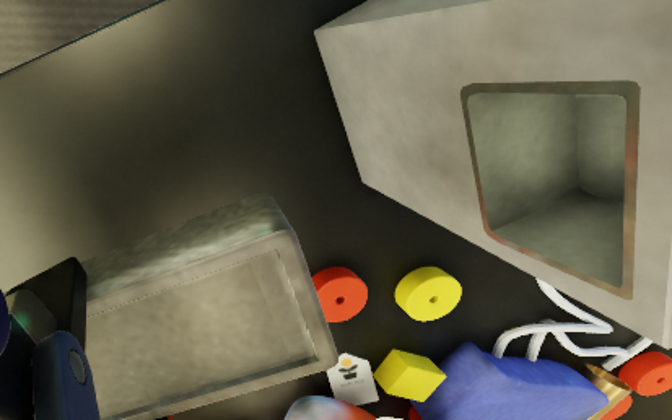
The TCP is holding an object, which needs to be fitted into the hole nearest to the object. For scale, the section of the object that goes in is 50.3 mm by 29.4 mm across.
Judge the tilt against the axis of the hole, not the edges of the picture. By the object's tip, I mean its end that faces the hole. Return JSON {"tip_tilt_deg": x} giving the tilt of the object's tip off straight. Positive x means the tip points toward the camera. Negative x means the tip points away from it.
{"tip_tilt_deg": 3}
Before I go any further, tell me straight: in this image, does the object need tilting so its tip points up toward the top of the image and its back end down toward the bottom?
Yes
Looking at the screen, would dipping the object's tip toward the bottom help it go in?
No
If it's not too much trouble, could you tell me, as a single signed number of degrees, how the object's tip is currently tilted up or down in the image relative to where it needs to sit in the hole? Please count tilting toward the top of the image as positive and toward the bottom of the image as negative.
-8°
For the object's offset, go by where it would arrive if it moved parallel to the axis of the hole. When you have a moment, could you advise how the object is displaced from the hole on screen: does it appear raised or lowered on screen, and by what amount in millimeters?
Raised, 4.5 mm
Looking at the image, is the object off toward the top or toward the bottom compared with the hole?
It's off toward the top of the image.
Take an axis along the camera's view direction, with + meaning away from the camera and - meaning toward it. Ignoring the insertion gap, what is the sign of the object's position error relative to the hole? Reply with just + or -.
-
